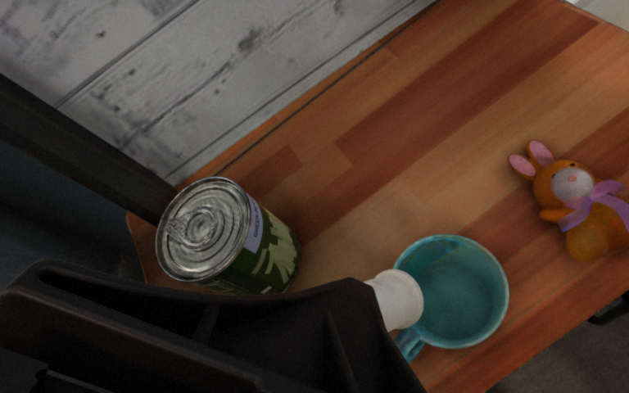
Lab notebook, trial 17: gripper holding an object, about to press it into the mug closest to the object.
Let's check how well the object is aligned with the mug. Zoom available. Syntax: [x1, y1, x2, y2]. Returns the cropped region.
[230, 53, 570, 393]
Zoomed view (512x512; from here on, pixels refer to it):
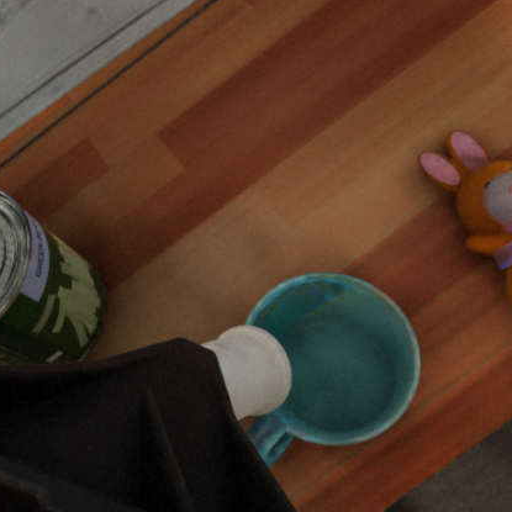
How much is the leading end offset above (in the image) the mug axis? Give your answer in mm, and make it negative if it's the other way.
-4.9
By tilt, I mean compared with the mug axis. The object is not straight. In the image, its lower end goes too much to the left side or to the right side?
right
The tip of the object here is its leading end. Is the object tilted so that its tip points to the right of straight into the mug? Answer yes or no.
yes
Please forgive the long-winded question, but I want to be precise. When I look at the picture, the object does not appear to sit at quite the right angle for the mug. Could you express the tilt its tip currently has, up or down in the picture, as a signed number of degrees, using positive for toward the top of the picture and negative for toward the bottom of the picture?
+19.8°
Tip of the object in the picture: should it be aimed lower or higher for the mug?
lower
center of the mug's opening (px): (324, 353)
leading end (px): (252, 368)
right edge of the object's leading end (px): (292, 368)
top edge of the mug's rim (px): (313, 276)
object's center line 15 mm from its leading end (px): (228, 378)
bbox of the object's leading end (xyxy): [216, 324, 292, 412]
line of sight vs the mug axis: 12.9 degrees
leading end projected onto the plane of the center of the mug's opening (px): (256, 372)
